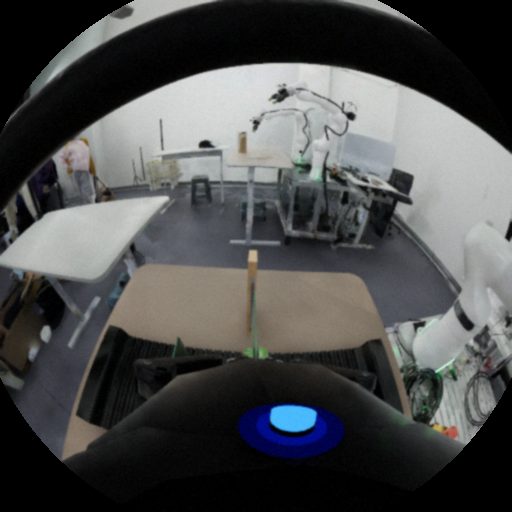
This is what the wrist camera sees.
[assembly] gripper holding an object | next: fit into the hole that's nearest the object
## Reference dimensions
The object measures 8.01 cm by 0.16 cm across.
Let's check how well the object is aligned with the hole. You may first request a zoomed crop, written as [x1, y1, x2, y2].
[190, 260, 290, 360]
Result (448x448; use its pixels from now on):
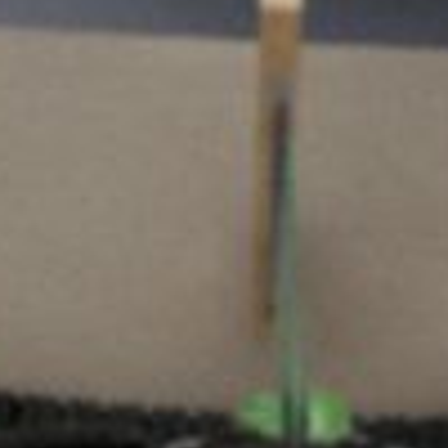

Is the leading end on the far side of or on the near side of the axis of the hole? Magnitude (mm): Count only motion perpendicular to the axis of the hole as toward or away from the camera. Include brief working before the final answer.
Leading end at (282, 252), hole at (277, 210)
Gap along the axis ≈ 23.1 mm
Pushed straight in, it lands at (283, 209)
Its miss has a component of 1.9 px to the near side
Scale that way ≈ 2.42 px/mm
Offset = 1.9 / 2.42 = 0.8 mm
=> Near side, 0.8 mm

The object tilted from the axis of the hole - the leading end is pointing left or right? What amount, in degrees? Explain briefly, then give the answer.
Leading end at (282, 252)
50 mm back along its center line: (282, 358)
If it were straight, that would be at (279, 367)
The difference has a component of 2.0 px right
At about 3.83 px/mm, that's 2.0 / 3.83 = 0.5 mm
Its tail end leans asin(0.5 / 50) = 1° that way, so its leading end points left
=> Left, 1°

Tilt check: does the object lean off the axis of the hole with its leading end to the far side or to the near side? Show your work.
Leading end at (282, 252)
50 mm back along its center line: (282, 358)
If it were straight, that would be at (279, 367)
The difference has a component of 8.6 px to the near side
At about 2.58 px/mm, that's 8.6 / 2.58 = 3.3 mm
Its tail end leans asin(3.3 / 50) = 4° that way, so its leading end points to the far side
=> Far side

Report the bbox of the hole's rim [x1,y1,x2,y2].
[267, 102, 288, 302]
